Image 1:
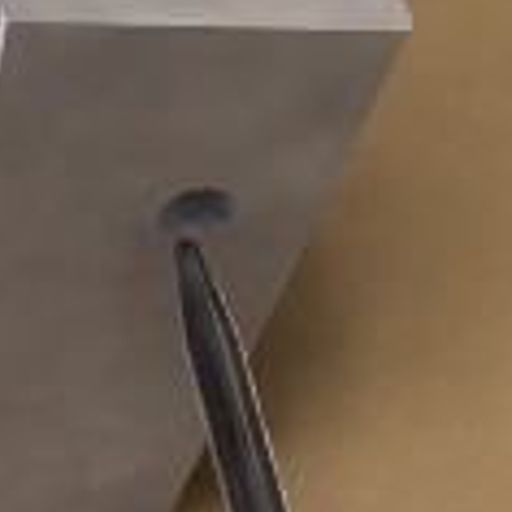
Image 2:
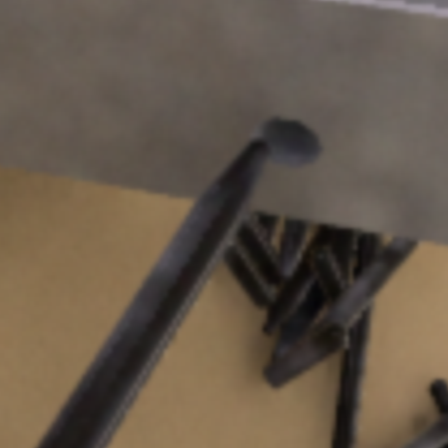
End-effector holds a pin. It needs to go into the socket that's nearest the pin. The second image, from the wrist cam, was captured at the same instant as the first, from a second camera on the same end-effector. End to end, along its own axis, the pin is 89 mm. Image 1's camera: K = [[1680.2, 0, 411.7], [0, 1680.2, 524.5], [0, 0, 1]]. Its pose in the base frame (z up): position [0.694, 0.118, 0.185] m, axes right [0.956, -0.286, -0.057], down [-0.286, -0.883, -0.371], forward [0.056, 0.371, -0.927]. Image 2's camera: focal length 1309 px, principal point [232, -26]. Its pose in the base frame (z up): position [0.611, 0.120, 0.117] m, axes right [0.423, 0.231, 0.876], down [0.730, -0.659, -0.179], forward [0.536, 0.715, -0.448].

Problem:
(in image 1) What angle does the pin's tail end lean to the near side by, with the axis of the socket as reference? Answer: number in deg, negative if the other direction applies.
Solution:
-16

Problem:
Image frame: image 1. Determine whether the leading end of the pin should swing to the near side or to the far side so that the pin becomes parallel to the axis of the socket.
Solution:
far side

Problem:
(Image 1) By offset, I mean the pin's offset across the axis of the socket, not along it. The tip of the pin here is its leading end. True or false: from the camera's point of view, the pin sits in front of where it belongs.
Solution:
False
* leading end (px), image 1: [183, 240]
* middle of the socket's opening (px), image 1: [197, 213]
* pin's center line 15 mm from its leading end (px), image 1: [229, 405]
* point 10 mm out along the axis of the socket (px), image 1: [226, 311]
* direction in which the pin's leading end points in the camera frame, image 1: [-0.27, -0.96, 0.10]
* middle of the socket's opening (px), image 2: [286, 143]
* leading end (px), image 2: [263, 142]
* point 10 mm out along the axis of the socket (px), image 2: [264, 226]
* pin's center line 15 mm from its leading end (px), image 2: [184, 268]
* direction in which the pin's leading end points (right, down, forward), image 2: [0.48, -0.67, 0.57]
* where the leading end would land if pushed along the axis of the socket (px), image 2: [266, 132]
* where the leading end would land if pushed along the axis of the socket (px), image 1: [180, 227]

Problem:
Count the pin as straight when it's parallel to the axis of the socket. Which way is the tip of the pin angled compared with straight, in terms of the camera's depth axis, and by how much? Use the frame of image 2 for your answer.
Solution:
Toward the camera, 9°

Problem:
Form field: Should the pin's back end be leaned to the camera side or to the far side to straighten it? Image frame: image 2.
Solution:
The back end should be leaned 9° to the camera side.

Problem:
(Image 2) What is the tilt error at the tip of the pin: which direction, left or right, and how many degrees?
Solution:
Right, 14°

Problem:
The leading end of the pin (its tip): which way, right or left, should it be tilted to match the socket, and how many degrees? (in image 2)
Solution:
Left, 14°
